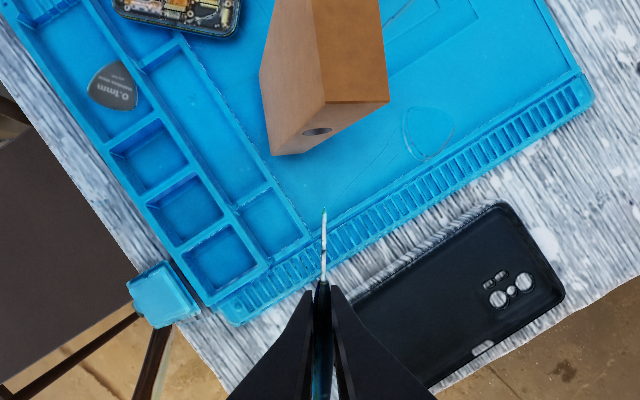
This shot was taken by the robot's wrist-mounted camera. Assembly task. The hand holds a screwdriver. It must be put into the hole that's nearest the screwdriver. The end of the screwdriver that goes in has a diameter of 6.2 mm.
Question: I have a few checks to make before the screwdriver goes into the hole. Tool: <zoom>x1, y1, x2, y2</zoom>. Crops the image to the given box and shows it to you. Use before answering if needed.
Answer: <zoom>190, 80, 400, 290</zoom>
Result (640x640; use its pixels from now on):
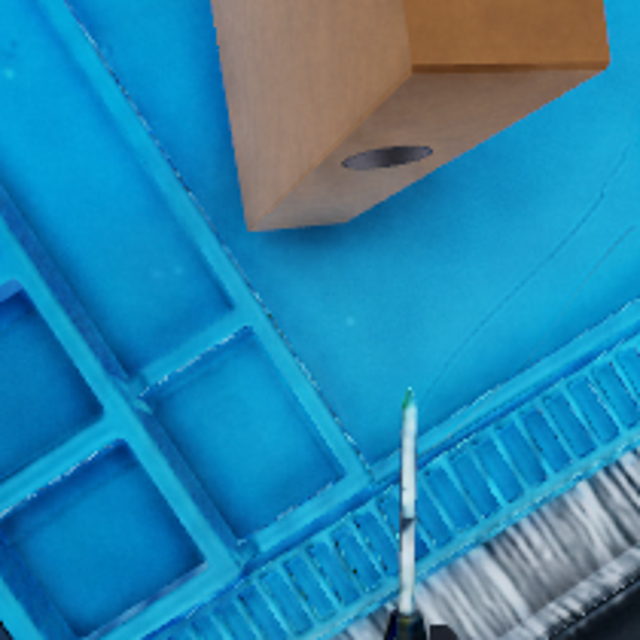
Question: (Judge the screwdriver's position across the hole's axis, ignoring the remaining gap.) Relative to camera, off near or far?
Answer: Far
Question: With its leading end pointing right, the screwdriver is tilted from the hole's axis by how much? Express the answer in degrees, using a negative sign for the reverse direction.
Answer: 9
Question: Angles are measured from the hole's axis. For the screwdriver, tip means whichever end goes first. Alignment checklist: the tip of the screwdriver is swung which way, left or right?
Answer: right
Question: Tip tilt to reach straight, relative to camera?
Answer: 7° toward the camera.
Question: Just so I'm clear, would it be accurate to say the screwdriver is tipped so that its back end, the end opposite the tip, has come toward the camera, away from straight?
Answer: Yes
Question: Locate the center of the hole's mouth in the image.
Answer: [387, 158]
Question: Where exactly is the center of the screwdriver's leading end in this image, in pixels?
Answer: [409, 388]
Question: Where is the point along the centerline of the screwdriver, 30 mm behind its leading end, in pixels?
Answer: [406, 587]
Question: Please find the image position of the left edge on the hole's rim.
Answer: [345, 164]
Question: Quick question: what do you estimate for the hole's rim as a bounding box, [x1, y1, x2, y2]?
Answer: [345, 146, 429, 168]
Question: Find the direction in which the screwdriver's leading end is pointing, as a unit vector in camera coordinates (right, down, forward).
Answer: [0.02, -1.00, 0.04]
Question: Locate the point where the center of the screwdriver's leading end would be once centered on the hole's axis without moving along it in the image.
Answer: [420, 389]
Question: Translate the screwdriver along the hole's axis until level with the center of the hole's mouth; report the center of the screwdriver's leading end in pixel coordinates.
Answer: [377, 165]
